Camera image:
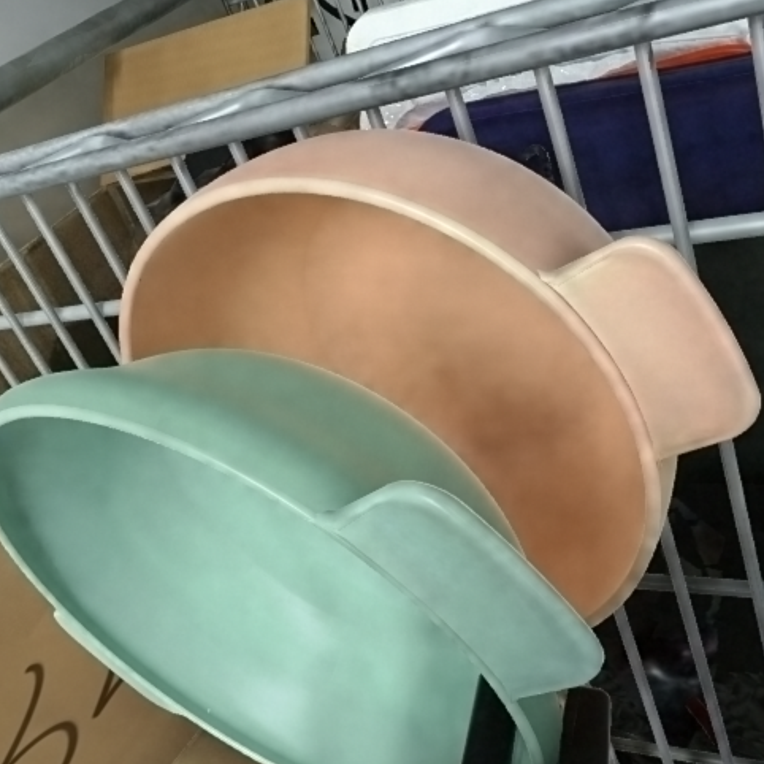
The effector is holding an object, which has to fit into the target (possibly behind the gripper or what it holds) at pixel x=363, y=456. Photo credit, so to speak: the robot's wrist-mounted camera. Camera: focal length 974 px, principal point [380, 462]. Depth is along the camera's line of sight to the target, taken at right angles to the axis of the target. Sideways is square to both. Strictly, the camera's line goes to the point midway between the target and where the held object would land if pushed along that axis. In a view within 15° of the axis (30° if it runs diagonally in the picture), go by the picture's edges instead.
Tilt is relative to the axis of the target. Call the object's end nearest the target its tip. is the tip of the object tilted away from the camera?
no

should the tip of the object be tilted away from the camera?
yes

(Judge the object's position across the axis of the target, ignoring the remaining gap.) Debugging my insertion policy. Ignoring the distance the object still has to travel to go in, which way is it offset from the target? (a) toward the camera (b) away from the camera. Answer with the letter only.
b

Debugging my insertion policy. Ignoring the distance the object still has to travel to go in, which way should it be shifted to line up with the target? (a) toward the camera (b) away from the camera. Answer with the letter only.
a

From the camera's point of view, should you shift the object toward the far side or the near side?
The near side
